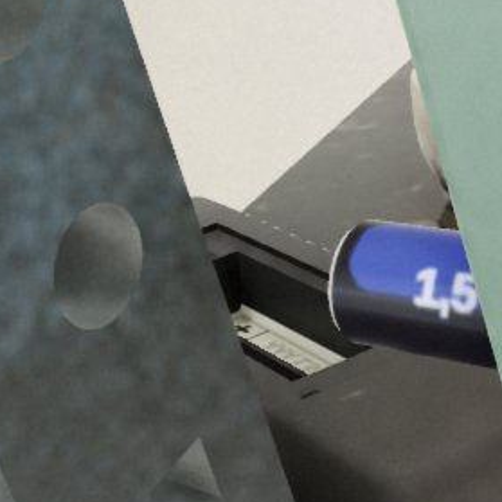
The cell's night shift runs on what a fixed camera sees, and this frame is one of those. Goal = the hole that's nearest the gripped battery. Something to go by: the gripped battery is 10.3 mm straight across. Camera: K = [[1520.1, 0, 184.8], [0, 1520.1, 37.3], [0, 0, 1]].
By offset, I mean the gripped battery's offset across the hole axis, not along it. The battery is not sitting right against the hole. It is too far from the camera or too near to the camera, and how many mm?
Too near to the camera, by 1.6 mm.
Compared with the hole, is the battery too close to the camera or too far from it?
Too close
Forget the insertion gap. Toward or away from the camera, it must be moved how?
Away from the camera
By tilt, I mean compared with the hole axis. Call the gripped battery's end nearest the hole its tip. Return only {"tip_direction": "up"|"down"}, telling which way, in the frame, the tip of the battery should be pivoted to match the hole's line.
{"tip_direction": "up"}
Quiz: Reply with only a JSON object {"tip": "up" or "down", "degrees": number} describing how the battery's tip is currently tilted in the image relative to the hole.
{"tip": "down", "degrees": 2}
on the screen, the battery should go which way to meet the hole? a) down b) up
a
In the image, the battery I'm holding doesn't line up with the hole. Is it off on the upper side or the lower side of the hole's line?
upper
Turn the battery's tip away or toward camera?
away
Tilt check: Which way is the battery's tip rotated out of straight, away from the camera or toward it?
The tip is rotated 3° toward the camera.
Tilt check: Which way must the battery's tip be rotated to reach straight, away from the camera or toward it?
The tip must be rotated 3° away from the camera.
